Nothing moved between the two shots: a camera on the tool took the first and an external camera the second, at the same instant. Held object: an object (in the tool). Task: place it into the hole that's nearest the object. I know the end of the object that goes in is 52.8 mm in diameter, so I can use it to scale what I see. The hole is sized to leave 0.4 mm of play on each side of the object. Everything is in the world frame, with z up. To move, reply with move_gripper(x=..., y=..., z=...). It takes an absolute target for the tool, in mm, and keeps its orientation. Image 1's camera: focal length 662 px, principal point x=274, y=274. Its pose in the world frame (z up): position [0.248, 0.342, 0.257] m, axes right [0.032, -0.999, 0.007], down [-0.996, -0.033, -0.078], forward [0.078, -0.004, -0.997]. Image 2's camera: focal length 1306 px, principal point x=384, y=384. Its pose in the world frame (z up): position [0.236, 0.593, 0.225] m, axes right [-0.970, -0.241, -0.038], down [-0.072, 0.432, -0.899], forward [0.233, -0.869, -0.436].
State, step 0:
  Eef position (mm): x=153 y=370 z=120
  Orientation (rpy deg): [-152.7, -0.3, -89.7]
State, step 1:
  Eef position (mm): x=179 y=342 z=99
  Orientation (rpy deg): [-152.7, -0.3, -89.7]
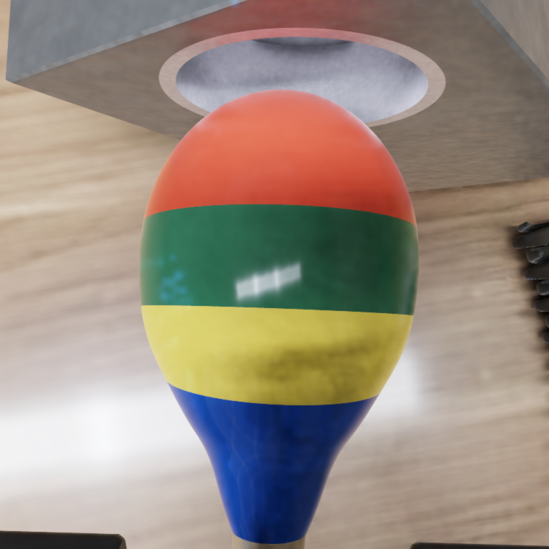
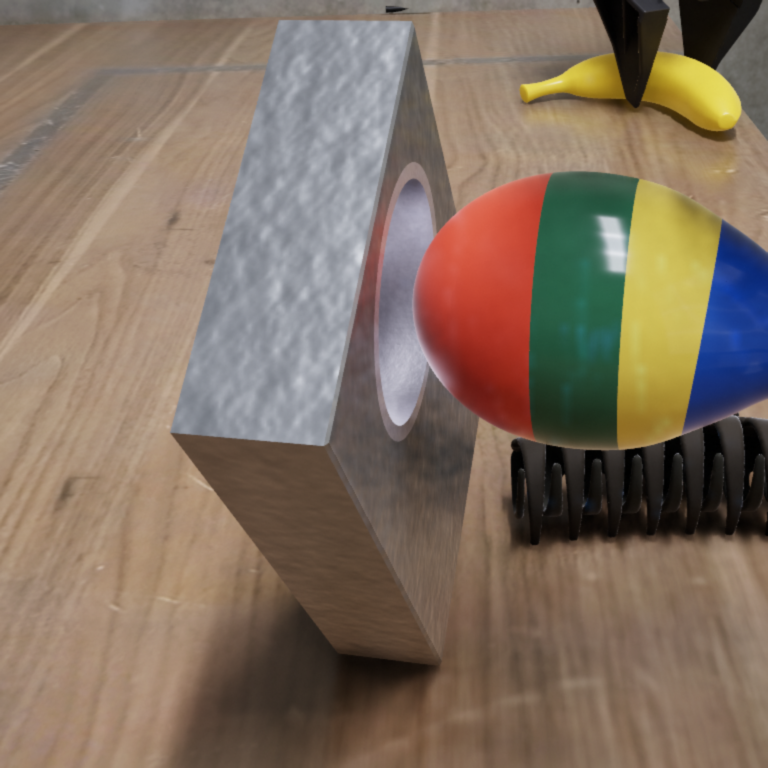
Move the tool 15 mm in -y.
move_gripper(x=179, y=327, z=99)
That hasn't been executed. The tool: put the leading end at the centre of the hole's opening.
move_gripper(x=181, y=339, z=95)
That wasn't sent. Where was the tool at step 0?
x=153 y=370 z=120
